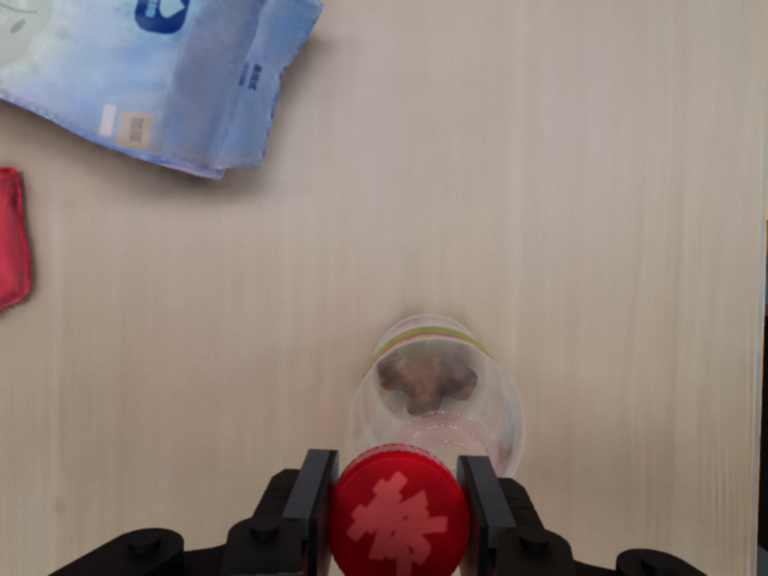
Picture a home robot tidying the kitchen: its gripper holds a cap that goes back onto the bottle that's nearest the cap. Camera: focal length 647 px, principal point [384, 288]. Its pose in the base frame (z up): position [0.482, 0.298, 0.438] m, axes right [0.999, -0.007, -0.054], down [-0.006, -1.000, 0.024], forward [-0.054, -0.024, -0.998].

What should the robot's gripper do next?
Tilt the cap's back end 3 degrees left and 10 degrees away from the camera, pivoting on its leading end. Move the cap 12 mm right and 1 mm away from the camera. Then push it straight on.

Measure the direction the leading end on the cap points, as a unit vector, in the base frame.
[-0.04, -0.18, -0.98]

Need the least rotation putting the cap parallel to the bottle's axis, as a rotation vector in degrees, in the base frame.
[10, -2, 0]

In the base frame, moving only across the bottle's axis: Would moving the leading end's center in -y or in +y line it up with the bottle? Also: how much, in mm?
0 mm

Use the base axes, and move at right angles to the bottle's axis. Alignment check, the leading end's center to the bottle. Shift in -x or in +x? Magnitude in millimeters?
+x, 12 mm

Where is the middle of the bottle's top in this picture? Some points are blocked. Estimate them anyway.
[446, 490]

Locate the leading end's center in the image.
[396, 510]

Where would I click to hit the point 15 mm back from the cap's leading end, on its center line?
[397, 524]

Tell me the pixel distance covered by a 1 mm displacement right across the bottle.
4.1

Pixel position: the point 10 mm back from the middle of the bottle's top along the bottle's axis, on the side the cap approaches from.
[448, 505]

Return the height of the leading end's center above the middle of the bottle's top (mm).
15 mm

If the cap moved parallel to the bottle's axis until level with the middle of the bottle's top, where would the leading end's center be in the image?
[398, 488]
